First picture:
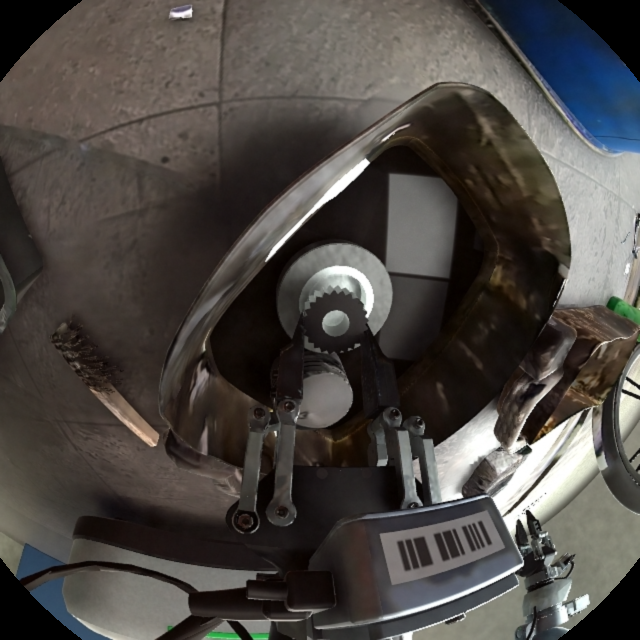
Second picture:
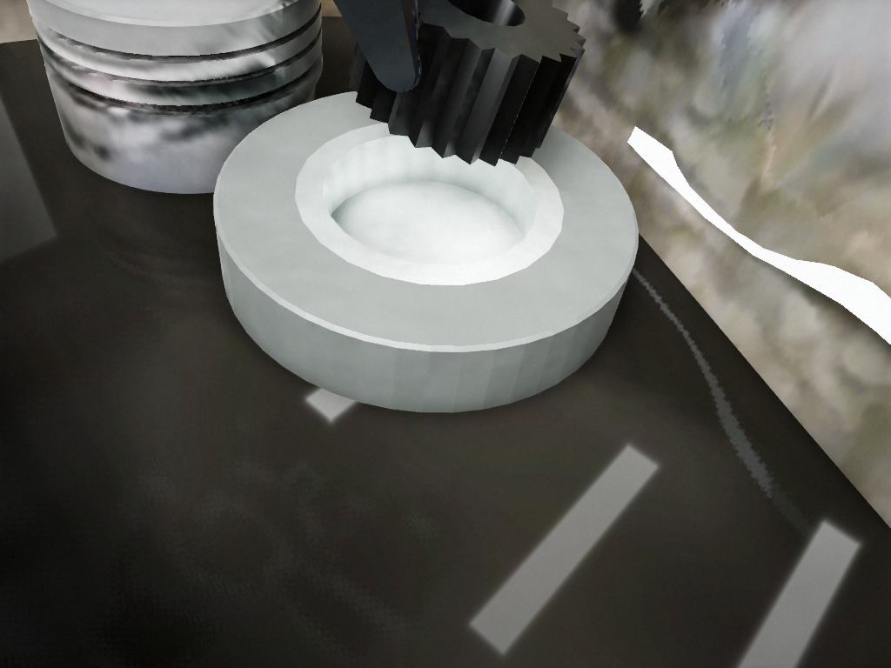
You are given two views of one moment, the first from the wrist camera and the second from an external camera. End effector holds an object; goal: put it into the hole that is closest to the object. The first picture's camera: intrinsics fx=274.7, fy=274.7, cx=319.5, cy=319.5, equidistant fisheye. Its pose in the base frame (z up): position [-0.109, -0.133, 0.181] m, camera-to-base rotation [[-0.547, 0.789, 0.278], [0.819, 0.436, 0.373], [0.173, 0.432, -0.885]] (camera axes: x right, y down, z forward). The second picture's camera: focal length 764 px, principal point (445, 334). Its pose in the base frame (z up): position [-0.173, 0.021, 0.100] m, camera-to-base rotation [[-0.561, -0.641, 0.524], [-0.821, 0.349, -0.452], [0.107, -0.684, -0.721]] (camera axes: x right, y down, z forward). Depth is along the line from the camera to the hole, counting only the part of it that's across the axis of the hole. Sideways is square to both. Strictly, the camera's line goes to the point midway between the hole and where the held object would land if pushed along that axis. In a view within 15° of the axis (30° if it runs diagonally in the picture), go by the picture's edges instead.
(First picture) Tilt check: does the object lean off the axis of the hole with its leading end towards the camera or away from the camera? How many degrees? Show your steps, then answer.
If it were straight, the object would be seen about 28° from end-on
It's seen about 16° from end-on
Its tail end leans 28 - 16 = 12° towards the camera, so its leading end points away from the camera
Answer: 12° away
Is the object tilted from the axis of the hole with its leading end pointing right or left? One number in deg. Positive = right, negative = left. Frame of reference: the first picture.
1
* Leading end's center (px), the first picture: (332, 314)
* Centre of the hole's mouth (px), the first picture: (337, 303)
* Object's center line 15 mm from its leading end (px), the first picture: (334, 321)
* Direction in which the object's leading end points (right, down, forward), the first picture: [-0.06, -0.27, 0.96]
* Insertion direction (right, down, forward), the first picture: [-0.17, -0.43, 0.89]
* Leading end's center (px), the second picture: (447, 105)
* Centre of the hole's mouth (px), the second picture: (431, 193)
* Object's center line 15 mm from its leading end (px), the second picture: (473, 32)
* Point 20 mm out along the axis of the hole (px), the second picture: (441, 104)
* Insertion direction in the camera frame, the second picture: [-0.11, 0.68, 0.72]
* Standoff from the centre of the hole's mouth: 15.9 mm
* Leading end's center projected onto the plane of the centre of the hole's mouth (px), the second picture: (439, 173)
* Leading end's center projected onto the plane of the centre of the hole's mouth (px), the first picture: (327, 305)
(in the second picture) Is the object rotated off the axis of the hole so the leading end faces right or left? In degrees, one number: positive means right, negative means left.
-12
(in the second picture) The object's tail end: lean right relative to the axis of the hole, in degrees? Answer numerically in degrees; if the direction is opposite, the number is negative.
12
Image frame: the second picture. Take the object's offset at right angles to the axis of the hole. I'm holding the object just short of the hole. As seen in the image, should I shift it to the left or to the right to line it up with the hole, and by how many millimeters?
To the left, 1.1 mm
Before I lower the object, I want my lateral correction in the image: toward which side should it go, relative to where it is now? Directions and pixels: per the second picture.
The left.
